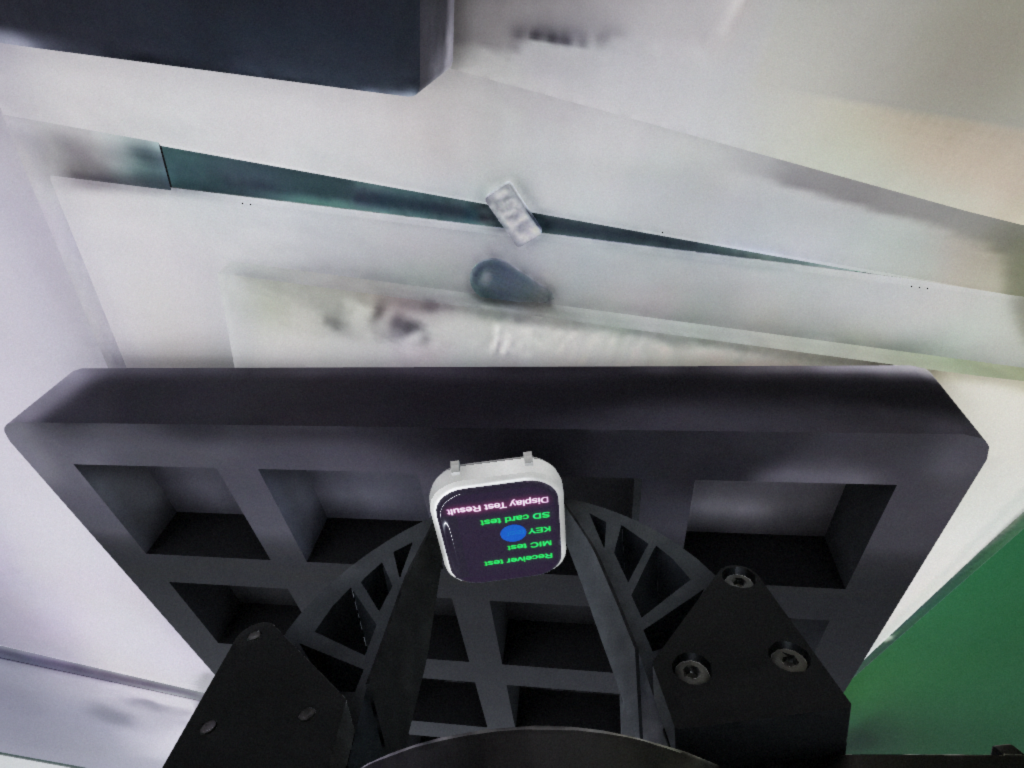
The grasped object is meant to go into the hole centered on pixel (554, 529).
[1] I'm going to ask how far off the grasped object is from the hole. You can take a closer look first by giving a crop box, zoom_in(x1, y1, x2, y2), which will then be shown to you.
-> zoom_in(150, 130, 730, 710)
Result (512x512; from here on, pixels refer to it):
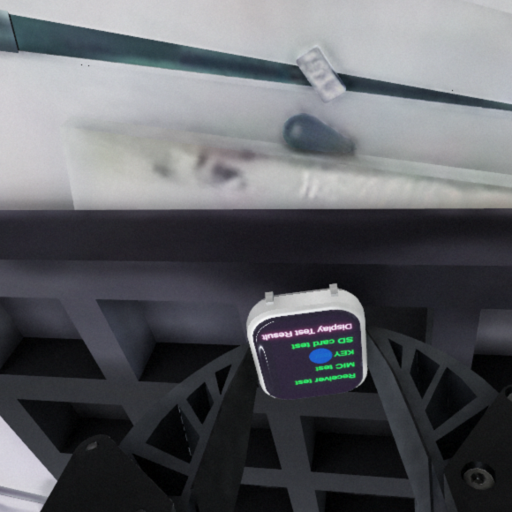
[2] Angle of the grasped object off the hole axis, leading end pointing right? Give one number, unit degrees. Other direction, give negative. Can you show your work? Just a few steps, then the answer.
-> Leading end at [308, 331]
10 mm back along its center line: [310, 355]
If it were straight, that would be at [304, 356]
The difference has a component of 6.2 px right
At about 3.08 px/mm, that's 6.2 / 3.08 = 2.0 mm
Its back end leans asin(2.0 / 10) = 12° that way, so its leading end points left
Answer: -12
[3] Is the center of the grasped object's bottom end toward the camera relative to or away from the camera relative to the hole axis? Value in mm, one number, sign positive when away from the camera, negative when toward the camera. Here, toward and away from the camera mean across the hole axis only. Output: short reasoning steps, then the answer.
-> Leading end at [308, 331], hole at [357, 352]
Gap along the axis ≈ 12.3 mm
Pushed straight in, it lands at [312, 305]
Its miss has a component of 41.7 px toward the camera
Scale that way ≈ 1.74 px/mm
Offset = 41.7 / 1.74 = 24.0 mm
Answer: -24.0
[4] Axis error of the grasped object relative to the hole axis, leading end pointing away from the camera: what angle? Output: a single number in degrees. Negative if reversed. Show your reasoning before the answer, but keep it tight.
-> If it were straight, the grasped object would be seen about 51° from end-on
It's seen about 49° from end-on
Its back end leans 51 - 49 = 2° toward the camera, so its leading end points away from the camera
Answer: 2
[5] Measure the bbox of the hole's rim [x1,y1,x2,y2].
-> [276, 303, 435, 396]
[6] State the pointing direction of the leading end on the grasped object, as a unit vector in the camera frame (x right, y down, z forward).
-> [-0.09, -0.59, 0.80]
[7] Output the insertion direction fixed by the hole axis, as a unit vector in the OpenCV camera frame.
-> [0.11, -0.61, 0.78]
